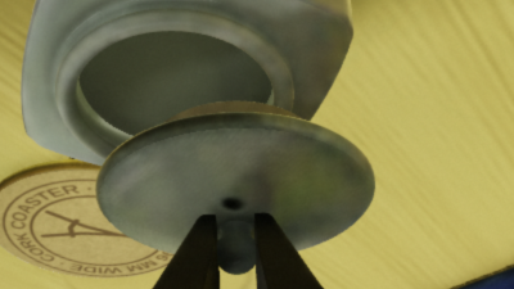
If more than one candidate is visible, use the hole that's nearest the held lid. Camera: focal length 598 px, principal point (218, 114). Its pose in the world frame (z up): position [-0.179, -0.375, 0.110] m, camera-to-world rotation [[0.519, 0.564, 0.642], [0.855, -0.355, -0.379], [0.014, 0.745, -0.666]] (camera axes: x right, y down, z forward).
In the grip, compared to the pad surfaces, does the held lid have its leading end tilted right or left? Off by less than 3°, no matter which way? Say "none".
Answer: none

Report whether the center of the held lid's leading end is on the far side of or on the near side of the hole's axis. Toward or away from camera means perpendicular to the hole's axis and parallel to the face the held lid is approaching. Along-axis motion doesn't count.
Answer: Far side

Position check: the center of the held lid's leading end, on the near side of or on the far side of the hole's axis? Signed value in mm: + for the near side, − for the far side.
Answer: -10.2

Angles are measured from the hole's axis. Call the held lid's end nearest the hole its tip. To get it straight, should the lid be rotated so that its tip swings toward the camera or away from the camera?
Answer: Away from the camera

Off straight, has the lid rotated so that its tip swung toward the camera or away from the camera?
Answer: Toward the camera

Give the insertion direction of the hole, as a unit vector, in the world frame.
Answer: [0.00, 0.00, -1.00]

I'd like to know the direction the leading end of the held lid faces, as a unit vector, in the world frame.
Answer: [-0.07, 0.05, -1.00]

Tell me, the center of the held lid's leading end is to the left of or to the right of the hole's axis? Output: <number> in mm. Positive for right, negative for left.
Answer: 11.9

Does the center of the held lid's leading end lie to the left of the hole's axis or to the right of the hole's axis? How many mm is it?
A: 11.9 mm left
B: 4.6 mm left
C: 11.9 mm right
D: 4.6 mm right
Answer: C

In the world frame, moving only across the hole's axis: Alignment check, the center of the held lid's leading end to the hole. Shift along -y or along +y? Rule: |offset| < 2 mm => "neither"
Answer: -y

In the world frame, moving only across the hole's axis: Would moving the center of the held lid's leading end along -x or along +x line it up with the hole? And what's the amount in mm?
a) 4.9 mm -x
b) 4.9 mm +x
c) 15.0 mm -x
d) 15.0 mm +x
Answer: c

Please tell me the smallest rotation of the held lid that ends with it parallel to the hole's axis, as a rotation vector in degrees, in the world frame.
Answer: [-3, -4, 0]

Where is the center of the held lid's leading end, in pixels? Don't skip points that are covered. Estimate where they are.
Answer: (233, 152)

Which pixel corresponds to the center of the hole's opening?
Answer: (176, 110)

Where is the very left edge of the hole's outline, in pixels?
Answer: (74, 110)

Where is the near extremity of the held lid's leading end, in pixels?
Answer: (237, 98)

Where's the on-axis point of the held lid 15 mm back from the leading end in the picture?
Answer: (235, 215)

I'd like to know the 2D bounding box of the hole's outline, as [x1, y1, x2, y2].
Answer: [73, 34, 277, 169]

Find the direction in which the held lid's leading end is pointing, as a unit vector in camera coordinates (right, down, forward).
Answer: [-0.01, -0.80, 0.60]

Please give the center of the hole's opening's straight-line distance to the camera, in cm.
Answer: 12.2 cm

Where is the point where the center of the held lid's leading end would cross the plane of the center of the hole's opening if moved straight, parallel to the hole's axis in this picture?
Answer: (233, 142)

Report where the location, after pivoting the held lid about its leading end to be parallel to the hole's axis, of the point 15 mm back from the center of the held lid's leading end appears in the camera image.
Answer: (235, 212)
